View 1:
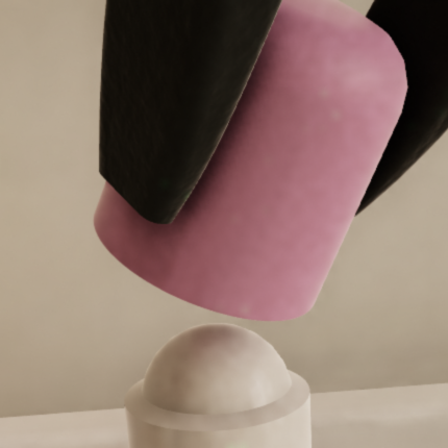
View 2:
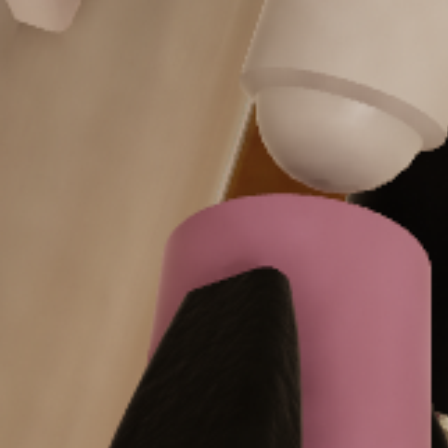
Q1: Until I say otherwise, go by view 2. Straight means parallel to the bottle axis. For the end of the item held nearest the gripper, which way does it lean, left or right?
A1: right
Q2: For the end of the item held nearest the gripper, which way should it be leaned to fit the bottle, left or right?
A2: left
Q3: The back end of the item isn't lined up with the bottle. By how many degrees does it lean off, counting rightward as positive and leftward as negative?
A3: +10.8°
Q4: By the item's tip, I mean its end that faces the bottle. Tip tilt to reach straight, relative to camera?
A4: 23.3° toward the camera.
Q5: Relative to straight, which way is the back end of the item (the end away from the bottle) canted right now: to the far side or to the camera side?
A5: Camera side
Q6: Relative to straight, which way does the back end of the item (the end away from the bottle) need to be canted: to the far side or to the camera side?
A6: Far side
